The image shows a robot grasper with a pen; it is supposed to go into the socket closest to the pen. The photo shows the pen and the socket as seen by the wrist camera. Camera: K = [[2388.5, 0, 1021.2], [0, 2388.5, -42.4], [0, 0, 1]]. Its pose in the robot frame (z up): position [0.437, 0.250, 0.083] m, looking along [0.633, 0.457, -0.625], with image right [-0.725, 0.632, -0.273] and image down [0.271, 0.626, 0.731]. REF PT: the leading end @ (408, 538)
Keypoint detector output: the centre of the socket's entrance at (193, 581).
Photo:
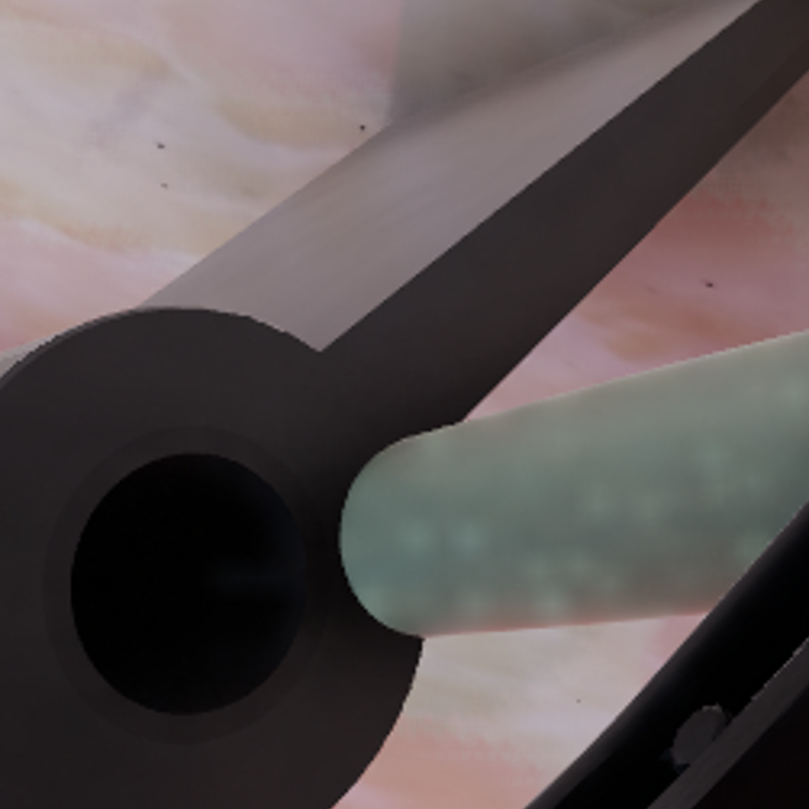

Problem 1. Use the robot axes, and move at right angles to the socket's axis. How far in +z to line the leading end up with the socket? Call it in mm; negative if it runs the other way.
6.1
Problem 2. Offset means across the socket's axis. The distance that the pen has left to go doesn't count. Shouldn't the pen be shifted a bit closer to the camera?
Yes
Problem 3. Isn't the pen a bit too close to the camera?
No
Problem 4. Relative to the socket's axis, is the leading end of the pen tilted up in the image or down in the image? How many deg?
Up, 1°
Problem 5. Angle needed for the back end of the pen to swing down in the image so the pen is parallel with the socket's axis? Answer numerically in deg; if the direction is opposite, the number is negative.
-1
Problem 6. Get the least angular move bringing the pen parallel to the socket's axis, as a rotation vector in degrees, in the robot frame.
[0, 1, 3]
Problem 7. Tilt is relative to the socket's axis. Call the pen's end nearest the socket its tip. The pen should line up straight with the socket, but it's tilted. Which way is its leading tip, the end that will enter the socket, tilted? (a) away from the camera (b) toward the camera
b
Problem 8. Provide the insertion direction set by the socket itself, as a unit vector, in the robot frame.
[1.00, 0.00, 0.00]
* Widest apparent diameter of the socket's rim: 263 px
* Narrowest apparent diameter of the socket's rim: 235 px
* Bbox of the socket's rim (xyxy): [70, 453, 306, 714]
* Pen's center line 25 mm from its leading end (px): (751, 476)
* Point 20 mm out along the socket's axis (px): (428, 532)
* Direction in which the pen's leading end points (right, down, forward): [-0.76, 0.26, 0.60]
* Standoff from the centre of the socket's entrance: 4.0 mm
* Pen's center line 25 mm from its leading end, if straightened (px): (730, 471)
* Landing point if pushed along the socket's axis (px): (364, 547)
